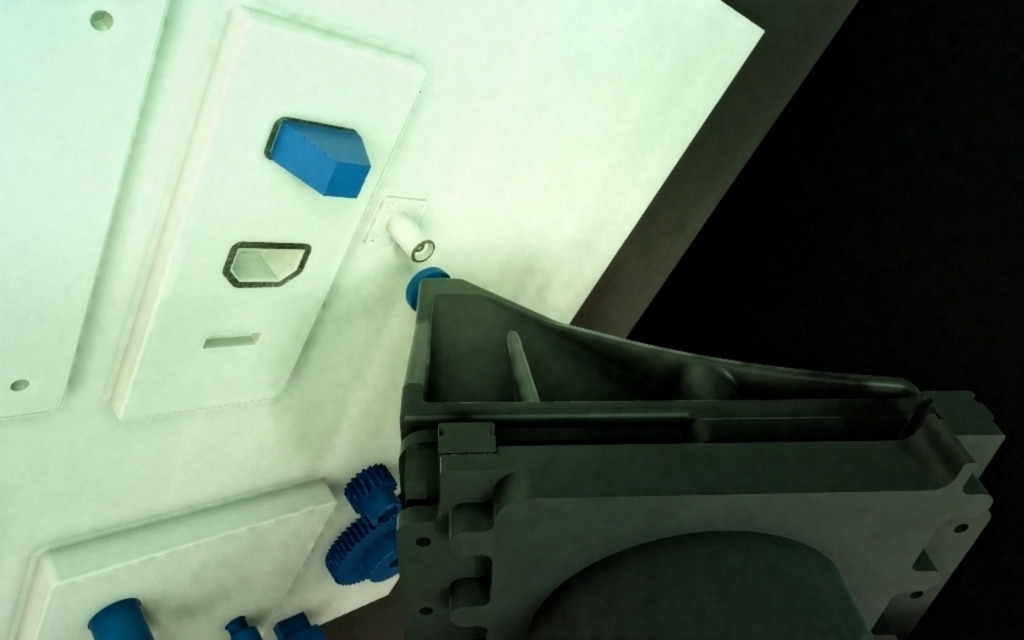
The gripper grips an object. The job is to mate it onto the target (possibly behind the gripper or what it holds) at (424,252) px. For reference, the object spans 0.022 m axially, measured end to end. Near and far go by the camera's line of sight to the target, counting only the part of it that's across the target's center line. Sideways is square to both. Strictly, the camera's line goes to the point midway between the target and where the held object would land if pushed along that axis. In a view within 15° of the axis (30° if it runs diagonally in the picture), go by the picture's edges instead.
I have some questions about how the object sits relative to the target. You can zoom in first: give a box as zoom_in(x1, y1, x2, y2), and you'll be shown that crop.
zoom_in(350, 230, 470, 350)
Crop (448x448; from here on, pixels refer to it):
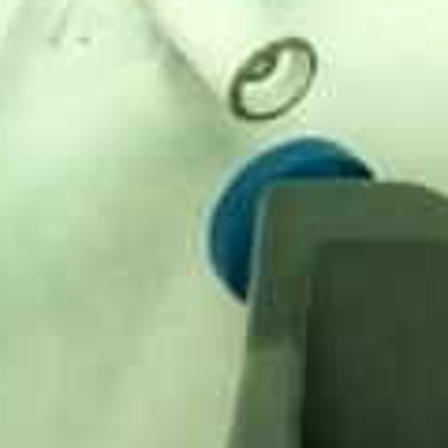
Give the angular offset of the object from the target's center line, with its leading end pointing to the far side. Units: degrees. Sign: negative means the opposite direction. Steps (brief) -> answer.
If it were straight, the object would be seen about 56° from end-on
It's seen about 42° from end-on
Its tail end leans 56 - 42 = 14° to the near side, so its leading end points to the far side
Answer: 14
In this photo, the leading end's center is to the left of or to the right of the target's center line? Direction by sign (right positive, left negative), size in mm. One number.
-6.5
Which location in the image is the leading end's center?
(285, 216)
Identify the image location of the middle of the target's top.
(276, 83)
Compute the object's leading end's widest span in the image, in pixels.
184
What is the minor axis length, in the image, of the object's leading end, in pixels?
135
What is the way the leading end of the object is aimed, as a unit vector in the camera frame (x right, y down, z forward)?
[-0.56, -0.51, 0.65]
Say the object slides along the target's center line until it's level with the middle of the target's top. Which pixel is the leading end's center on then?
(216, 136)
